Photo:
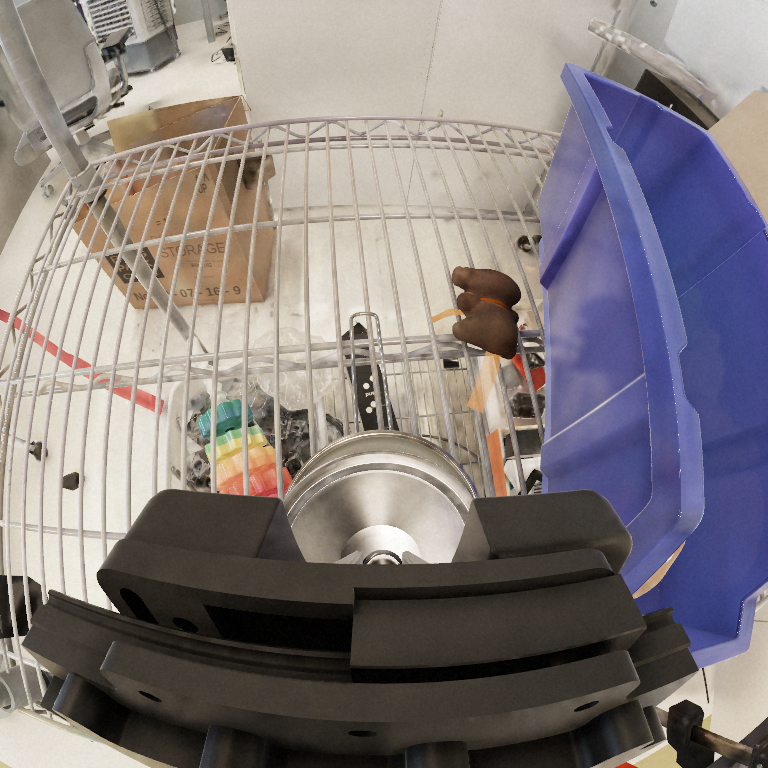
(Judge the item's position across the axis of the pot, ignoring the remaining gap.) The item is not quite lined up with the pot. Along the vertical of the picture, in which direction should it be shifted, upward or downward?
Upward

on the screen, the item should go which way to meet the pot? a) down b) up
b

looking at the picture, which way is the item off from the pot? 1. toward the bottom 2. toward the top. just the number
1

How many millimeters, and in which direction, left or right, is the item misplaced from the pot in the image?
2.8 mm, left

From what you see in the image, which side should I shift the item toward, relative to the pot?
The right

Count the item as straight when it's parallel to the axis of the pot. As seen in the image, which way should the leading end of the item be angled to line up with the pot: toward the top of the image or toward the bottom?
bottom

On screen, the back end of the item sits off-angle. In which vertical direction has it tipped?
Down
